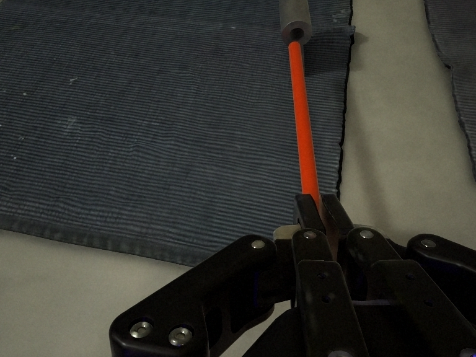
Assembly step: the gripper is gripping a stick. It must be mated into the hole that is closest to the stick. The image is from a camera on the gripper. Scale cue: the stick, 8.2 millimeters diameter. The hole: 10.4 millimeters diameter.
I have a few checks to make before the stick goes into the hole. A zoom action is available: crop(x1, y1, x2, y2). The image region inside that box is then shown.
crop(230, 0, 330, 100)
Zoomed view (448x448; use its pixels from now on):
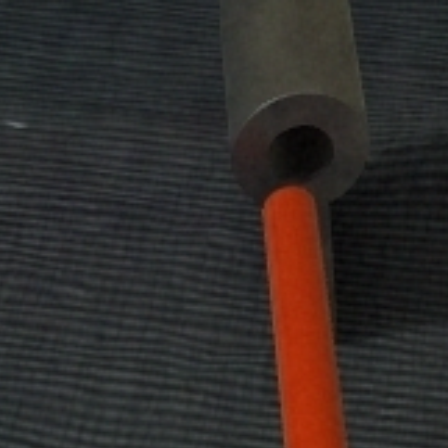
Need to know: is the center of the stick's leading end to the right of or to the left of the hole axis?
Left
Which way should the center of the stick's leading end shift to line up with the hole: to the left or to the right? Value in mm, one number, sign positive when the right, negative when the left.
3
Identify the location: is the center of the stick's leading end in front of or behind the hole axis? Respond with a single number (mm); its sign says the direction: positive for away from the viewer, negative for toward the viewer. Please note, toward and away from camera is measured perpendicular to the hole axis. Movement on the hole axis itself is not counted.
1
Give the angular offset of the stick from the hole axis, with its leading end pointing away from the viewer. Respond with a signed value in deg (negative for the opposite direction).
3
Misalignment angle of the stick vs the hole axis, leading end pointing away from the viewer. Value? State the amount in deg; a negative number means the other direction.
3
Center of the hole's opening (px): (300, 154)
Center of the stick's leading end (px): (289, 208)
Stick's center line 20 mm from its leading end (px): (298, 290)
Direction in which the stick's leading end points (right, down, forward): [0.02, -0.81, 0.59]
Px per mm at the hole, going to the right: 6.5
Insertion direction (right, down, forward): [0.01, -0.84, 0.54]
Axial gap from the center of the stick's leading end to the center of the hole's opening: 12 mm
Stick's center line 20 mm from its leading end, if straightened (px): (298, 296)
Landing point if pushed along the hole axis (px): (284, 160)
